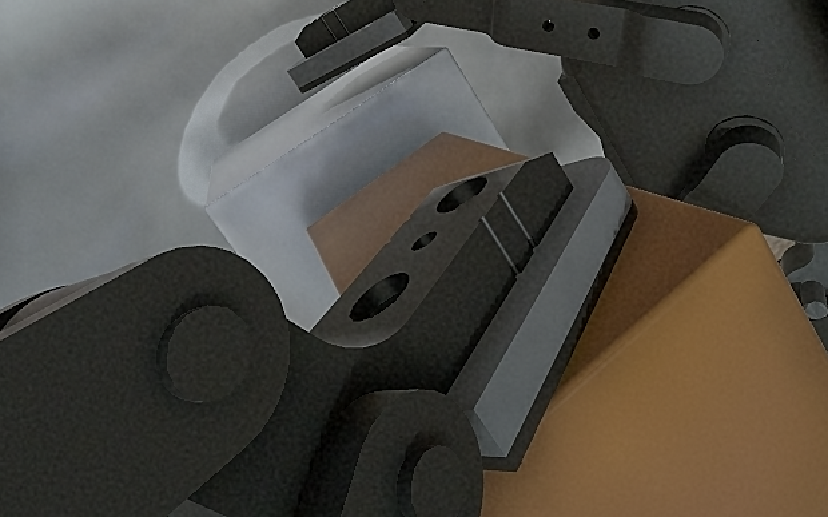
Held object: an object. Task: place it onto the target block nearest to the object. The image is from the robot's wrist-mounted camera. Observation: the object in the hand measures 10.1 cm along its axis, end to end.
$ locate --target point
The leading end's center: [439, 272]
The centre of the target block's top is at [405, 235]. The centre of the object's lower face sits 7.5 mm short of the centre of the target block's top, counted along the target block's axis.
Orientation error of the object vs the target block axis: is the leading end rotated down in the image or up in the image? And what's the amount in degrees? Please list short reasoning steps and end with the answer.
Leading end at [439, 272]
50 mm back along its center line: [529, 357]
If it were straight, that would be at [525, 366]
The difference has a component of 8.4 px up in the image
At about 5.98 px/mm, that's 8.4 / 5.98 = 1.4 mm
Its rear end leans asin(1.4 / 50) = 2° that way, so its leading end points down in the image
So: 2 degrees down

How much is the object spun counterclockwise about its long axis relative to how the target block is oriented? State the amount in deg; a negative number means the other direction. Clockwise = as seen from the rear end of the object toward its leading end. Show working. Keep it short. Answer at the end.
Across its leading end, its midline runs from [372, 324] to [503, 223]
Matched to the target block, that would run from [372, 324] to [503, 223]
So it's rolled about 0°
So: 0

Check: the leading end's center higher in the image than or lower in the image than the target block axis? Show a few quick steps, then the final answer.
Leading end at [439, 272], target block at [405, 235]
Gap along the axis ≈ 7.5 mm
Pushed straight on, it lands at [430, 263]
Its miss has a component of 30.0 px down in the image
Scale that way ≈ 4.14 px/mm
Offset = 30.0 / 4.14 = 7.2 mm
So: Lower

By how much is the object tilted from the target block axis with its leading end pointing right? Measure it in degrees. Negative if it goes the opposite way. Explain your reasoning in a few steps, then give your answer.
Leading end at [439, 272]
50 mm back along its center line: [529, 357]
If it were straight, that would be at [525, 366]
The difference has a component of 4.0 px right
At about 5.73 px/mm, that's 4.0 / 5.73 = 0.7 mm
Its rear end leans asin(0.7 / 50) = 1° that way, so its leading end points left
So: -1

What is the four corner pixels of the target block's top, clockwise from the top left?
[200, 208], [447, 44], [577, 258], [362, 427]

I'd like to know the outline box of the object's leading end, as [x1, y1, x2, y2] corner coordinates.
[304, 129, 559, 414]

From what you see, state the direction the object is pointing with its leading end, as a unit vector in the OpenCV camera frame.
[-0.32, -0.03, 0.95]

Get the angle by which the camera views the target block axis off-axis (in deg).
20
